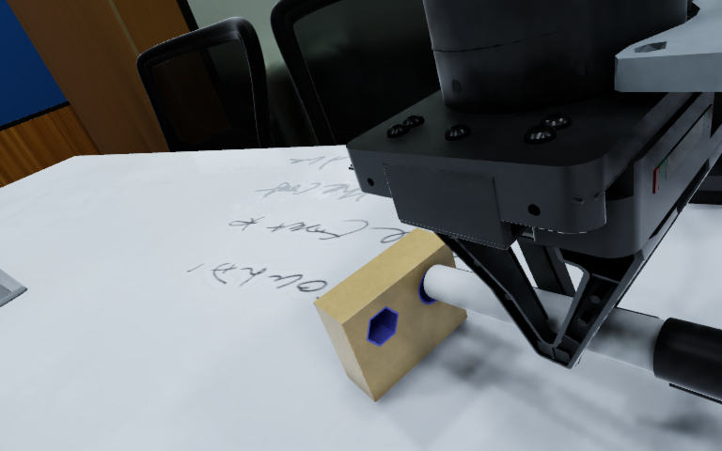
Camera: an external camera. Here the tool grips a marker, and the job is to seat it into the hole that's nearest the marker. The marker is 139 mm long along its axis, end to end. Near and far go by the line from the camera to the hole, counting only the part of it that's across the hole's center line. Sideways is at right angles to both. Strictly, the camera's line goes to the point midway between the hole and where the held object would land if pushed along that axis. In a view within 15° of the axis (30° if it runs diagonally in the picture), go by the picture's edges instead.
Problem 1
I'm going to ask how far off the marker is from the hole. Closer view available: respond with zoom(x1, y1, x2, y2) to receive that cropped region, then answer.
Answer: zoom(390, 220, 520, 350)
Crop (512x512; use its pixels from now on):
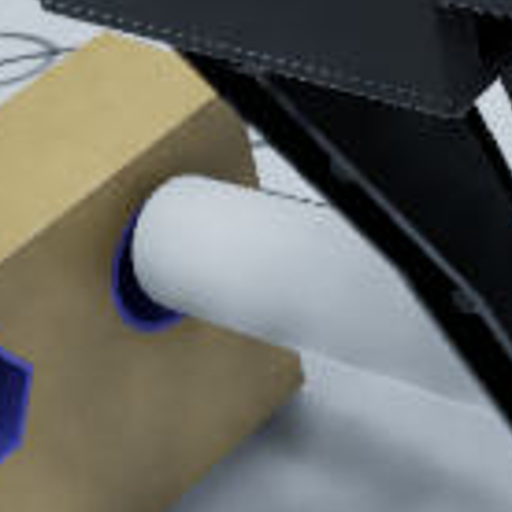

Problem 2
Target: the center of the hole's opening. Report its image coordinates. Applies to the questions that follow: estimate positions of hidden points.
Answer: [171, 253]

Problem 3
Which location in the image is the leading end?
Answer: [173, 238]

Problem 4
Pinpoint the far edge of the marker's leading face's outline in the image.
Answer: [212, 257]

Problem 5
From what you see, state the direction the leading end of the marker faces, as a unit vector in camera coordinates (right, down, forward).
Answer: [-0.60, -0.11, 0.79]

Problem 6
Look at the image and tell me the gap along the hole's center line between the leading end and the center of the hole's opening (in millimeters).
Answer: 2.5 mm

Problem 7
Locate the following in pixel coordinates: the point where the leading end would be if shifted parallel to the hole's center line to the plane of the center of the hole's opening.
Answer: [159, 232]

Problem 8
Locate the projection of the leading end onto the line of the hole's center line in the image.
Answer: [185, 260]

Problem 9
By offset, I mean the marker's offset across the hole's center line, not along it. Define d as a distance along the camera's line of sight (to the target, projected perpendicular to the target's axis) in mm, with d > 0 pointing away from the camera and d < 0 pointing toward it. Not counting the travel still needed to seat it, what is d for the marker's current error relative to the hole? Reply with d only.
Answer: -4.2

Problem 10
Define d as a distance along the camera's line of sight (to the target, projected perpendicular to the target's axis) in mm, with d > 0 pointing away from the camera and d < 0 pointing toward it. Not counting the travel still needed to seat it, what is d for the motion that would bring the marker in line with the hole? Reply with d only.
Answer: 4.2

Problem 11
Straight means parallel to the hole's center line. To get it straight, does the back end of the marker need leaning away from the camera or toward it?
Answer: Away from the camera

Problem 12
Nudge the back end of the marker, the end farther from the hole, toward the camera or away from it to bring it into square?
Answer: Away from it

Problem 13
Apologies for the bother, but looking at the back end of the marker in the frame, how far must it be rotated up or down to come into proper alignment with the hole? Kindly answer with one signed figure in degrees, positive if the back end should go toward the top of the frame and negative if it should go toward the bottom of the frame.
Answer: -7°

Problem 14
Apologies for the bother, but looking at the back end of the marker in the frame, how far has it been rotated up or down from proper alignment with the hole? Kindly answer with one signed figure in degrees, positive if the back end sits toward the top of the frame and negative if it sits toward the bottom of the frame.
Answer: +7°

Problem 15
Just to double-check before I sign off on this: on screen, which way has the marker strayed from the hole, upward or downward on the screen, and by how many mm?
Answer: Upward, 1.8 mm

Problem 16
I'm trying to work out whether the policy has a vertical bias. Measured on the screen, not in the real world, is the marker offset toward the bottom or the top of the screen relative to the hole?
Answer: Top

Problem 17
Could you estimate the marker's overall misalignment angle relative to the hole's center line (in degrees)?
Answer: 7°
